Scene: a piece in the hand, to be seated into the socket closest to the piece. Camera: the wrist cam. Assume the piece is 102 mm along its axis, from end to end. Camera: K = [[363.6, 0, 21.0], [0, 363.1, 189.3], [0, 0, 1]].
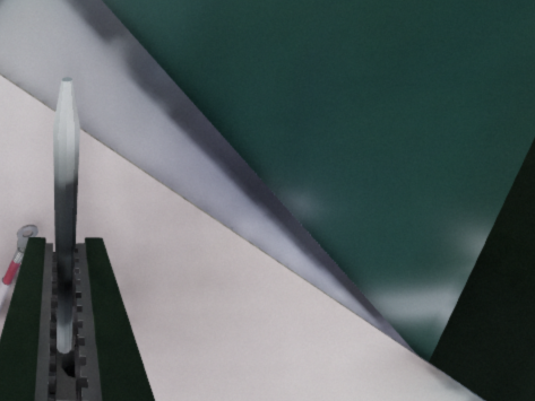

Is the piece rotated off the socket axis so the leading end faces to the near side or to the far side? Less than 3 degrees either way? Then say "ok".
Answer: far side
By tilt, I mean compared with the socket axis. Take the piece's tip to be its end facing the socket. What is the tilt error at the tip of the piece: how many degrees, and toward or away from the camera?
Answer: 7° away from the camera
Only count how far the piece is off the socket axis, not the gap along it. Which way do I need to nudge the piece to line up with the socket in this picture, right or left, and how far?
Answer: Right, 5 mm
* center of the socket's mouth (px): [76, 363]
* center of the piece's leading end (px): [64, 347]
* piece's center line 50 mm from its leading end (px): [65, 261]
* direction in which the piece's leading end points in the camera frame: [0.07, 0.76, 0.65]
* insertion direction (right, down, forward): [0.04, 0.83, 0.55]
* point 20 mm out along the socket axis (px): [79, 330]
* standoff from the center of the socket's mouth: 9 mm
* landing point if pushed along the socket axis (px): [63, 361]
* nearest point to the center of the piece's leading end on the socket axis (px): [77, 349]
